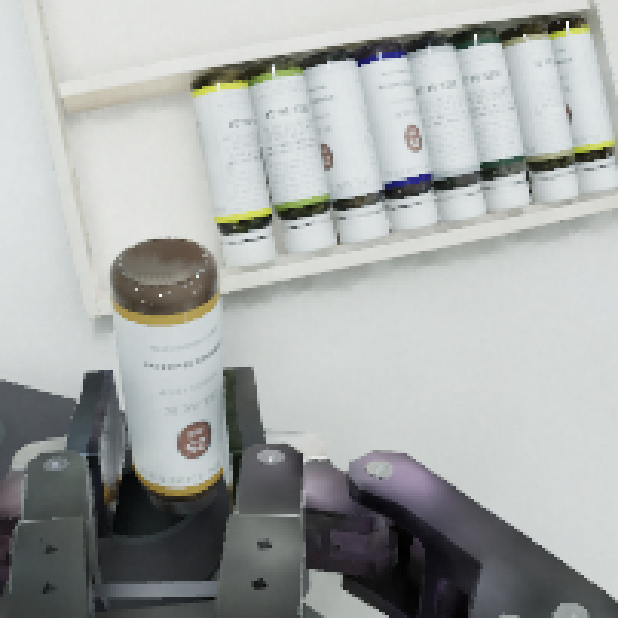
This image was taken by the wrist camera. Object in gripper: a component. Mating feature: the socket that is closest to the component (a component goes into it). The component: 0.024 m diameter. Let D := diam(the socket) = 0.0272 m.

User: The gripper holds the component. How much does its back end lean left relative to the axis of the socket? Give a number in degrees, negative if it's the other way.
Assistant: -4

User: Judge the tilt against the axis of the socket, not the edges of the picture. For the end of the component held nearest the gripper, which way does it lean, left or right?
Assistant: right

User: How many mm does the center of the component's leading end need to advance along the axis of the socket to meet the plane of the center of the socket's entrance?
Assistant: 2 mm

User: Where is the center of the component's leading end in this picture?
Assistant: [182, 489]

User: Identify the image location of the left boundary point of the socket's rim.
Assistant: [93, 511]

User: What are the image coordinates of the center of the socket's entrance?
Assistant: [143, 501]

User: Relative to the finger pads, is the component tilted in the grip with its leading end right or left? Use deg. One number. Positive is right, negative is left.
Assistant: 0

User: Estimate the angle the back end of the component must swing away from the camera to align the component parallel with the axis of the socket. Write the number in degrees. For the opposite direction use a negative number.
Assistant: 8

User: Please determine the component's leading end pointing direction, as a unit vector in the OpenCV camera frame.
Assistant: [0.08, 0.85, 0.51]

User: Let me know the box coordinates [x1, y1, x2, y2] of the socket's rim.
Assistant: [93, 469, 194, 537]
